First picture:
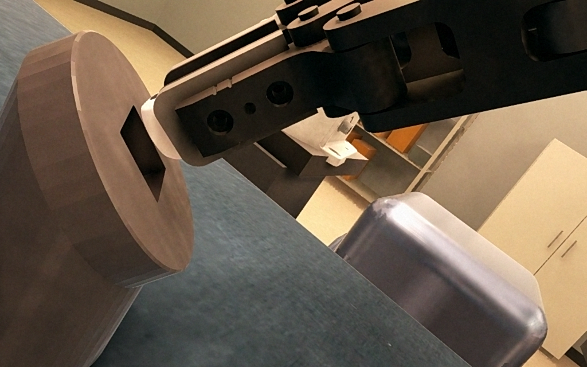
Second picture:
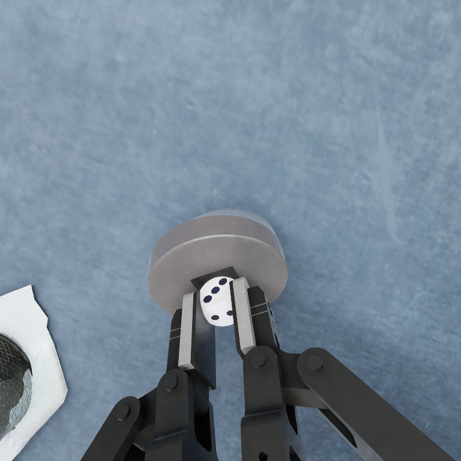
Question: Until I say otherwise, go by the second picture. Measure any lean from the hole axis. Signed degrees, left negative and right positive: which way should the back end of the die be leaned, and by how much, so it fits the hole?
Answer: +3°
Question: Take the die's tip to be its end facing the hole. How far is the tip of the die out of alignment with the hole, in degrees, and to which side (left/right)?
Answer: 3 degrees, right
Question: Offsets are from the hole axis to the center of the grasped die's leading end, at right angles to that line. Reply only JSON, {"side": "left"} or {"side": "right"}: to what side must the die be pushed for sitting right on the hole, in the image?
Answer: {"side": "left"}
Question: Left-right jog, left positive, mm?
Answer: 1.0 mm
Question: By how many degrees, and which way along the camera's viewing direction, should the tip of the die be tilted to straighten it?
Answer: 6° toward the camera
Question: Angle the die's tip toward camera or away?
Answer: toward
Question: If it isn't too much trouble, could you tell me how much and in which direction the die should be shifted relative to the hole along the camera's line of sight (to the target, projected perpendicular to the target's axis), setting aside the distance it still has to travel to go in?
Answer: 4.4 mm away from the camera
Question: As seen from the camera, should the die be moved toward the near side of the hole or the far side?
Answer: far
